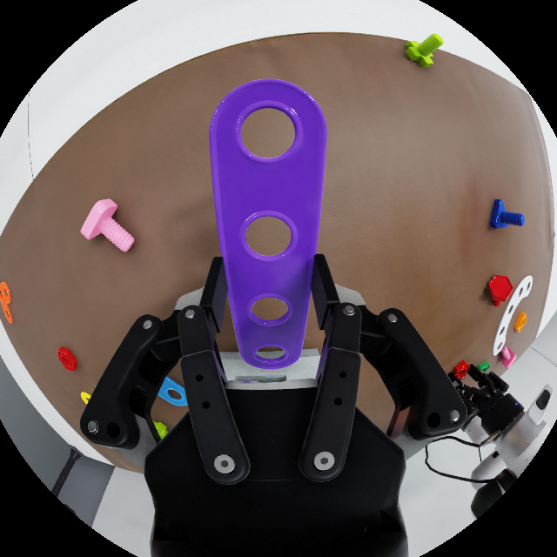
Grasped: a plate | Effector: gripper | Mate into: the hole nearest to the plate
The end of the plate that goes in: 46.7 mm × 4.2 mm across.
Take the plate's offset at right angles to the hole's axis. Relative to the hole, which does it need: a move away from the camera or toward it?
toward
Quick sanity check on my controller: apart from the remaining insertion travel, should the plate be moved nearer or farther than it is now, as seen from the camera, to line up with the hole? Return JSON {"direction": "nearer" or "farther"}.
{"direction": "nearer"}
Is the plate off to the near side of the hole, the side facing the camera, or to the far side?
far
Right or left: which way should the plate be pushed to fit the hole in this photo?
It should be pushed to the left.
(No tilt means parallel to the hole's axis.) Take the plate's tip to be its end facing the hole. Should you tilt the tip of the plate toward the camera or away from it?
away
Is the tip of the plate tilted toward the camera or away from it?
toward
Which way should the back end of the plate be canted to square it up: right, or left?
It should be canted left.
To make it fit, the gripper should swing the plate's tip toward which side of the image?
Right
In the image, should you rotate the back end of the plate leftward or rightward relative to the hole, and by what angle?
Leftward, 2°
